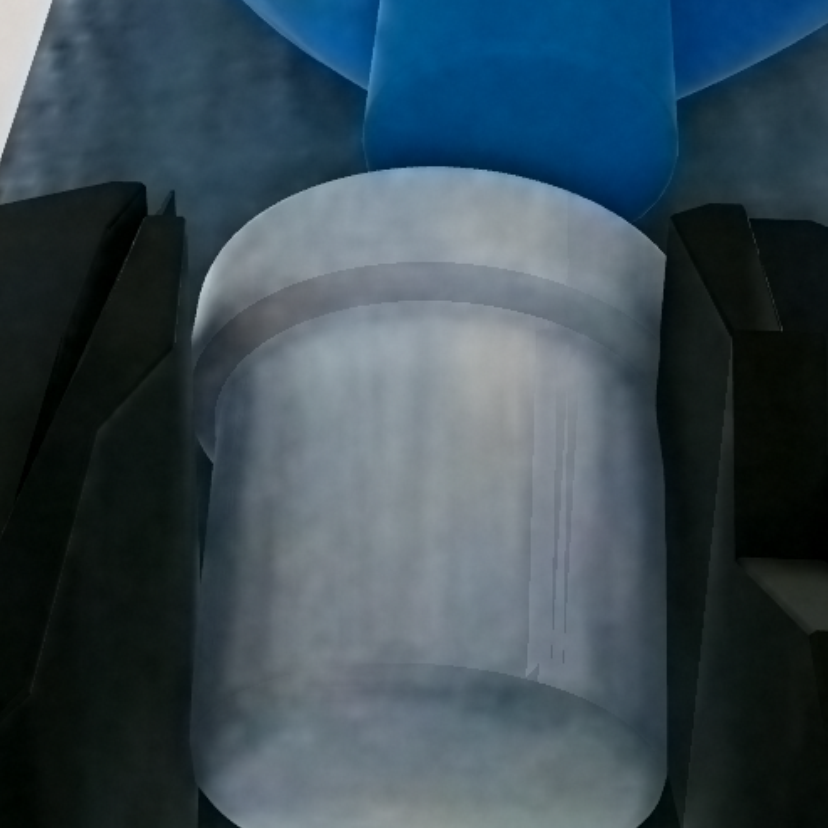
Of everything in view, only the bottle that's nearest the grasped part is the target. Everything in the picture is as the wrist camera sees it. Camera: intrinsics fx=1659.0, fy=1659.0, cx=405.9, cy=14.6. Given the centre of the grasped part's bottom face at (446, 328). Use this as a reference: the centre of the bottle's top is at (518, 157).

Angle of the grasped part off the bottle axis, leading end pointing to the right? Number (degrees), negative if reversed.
-1.2

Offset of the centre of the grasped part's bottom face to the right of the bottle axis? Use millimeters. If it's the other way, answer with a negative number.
-3.1

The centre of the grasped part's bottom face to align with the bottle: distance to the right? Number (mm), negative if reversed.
3.1

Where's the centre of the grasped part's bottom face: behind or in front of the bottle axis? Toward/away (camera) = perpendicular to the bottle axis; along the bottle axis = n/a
Behind

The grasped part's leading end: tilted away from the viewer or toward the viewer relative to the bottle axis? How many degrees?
1.1 degrees away

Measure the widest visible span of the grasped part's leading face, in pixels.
496

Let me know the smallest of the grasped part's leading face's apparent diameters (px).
306

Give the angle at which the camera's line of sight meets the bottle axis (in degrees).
48.0

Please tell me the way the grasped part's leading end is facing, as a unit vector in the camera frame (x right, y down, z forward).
[0.06, -0.67, 0.74]

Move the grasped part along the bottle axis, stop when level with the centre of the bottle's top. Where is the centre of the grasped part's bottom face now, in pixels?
(449, 277)

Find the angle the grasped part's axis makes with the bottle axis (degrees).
1.6
